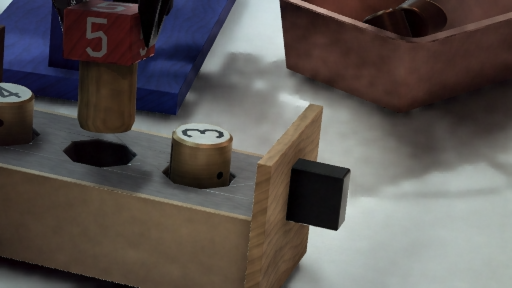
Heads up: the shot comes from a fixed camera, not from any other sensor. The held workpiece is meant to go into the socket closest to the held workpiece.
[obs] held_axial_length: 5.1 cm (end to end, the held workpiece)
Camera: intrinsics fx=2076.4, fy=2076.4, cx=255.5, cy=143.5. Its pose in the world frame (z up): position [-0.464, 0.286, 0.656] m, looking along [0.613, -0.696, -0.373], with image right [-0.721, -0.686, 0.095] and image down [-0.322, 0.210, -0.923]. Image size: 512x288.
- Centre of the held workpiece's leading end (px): [105, 128]
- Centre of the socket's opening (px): [99, 153]
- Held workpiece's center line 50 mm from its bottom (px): [110, 9]
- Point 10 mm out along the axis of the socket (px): [101, 130]
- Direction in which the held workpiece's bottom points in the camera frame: [-0.06, 0.97, 0.22]
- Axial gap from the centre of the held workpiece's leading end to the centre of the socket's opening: 11 mm
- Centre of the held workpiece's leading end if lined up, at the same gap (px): [101, 129]
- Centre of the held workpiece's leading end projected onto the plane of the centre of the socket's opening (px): [104, 151]
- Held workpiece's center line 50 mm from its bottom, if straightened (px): [114, 14]
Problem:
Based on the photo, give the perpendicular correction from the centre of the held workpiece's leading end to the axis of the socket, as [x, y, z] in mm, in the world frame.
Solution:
[0.0, 2.4, 0.0]
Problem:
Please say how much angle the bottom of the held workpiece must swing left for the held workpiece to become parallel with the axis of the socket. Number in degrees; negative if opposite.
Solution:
+1.7
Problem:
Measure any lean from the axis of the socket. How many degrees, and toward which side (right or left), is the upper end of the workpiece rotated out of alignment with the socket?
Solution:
1.7° to the left
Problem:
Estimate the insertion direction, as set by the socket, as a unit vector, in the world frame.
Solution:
[0.00, 0.00, -1.00]
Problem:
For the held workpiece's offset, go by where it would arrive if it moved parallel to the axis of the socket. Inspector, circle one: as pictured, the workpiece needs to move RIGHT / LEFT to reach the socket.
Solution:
Left
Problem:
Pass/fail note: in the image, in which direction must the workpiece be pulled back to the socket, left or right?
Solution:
Left
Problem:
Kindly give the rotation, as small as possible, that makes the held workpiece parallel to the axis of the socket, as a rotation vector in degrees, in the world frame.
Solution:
[-5, -8, 0]
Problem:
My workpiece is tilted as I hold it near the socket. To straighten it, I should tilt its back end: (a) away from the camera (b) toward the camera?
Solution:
b
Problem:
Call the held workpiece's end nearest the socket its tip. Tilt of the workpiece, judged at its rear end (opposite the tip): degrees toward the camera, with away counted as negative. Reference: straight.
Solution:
-9.5°
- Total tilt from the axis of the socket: 9.7 degrees
